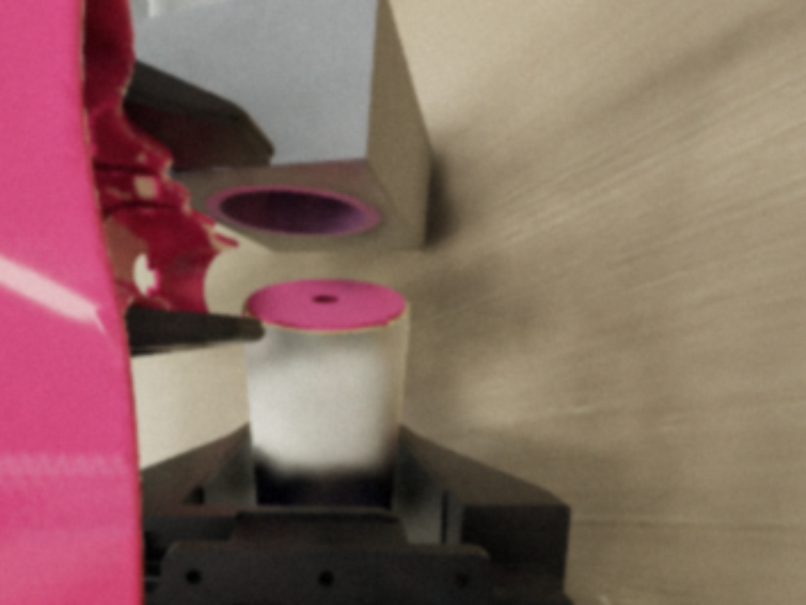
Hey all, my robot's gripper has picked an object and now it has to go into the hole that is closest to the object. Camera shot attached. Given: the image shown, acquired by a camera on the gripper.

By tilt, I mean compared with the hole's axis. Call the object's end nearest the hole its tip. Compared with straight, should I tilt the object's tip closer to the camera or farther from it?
Farther from the camera.
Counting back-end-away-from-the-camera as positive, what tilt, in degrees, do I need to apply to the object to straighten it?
-22.7 degrees
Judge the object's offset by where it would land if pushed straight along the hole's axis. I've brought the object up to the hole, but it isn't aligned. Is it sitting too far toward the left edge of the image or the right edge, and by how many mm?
The right edge, 10.7 mm
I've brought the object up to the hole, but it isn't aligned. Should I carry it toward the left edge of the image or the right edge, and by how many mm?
The left edge, 10.7 mm
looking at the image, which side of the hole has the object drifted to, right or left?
right
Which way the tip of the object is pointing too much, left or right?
It points too much to the left.
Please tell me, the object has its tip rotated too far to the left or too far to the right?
Too far to the left.
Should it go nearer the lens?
No
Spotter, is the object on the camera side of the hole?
Yes
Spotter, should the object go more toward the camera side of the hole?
No
